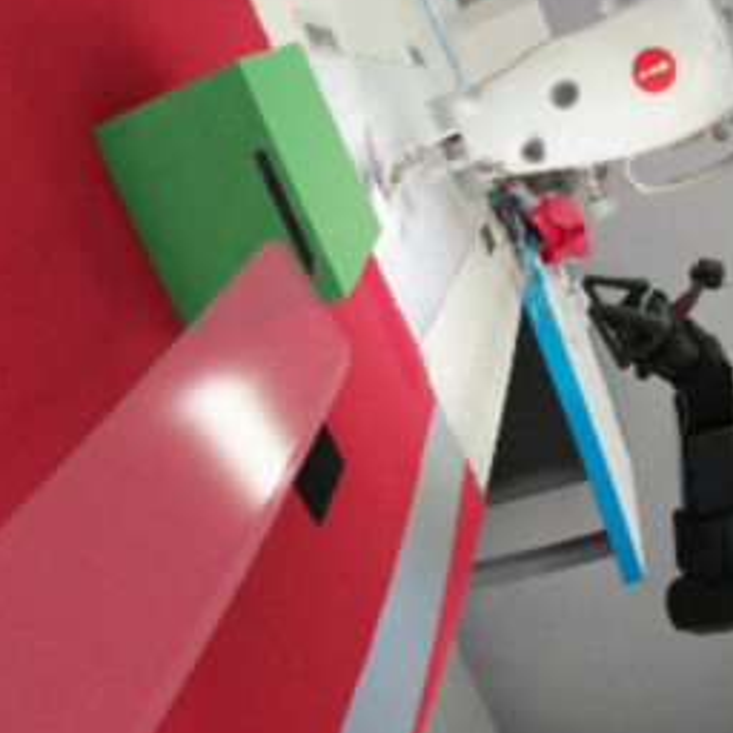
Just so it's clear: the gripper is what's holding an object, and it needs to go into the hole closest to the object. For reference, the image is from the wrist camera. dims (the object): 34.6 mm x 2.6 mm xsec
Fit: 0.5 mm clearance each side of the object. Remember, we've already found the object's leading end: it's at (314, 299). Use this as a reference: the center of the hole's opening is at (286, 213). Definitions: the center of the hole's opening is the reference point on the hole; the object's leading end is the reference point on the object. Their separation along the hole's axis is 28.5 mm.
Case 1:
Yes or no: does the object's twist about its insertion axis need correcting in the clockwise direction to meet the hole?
Yes

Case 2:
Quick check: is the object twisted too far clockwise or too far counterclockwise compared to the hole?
counterclockwise

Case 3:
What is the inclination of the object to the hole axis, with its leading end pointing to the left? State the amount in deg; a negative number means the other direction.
-2.1

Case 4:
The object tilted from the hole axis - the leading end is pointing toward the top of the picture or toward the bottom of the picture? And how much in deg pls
4.5° up

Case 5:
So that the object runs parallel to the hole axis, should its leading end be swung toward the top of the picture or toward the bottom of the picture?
Down

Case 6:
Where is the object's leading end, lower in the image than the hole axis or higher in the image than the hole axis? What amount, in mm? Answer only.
9.3 mm lower

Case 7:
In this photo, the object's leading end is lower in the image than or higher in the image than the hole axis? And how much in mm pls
9.3 mm lower
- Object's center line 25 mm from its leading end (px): (275, 360)
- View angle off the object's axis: 34.8°
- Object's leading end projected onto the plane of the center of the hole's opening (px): (344, 252)
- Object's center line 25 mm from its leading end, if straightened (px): (279, 353)
